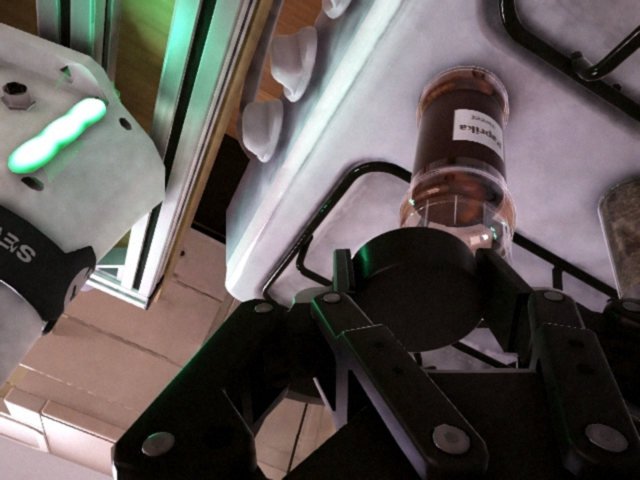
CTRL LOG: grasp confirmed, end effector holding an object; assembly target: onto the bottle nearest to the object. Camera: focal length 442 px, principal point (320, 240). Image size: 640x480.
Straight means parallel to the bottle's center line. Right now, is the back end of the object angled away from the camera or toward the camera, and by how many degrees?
Toward the camera, 8 degrees

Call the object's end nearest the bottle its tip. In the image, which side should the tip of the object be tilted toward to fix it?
Right

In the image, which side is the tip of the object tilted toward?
Left
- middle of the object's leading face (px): (410, 276)
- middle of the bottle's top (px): (452, 261)
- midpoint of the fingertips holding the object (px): (409, 268)
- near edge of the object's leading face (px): (411, 226)
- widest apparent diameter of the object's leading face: 130 px
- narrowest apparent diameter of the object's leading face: 91 px
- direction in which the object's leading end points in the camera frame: [0.04, -0.64, 0.77]
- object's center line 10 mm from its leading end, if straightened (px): (407, 297)
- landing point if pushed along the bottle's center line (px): (413, 255)
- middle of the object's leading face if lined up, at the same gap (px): (451, 282)
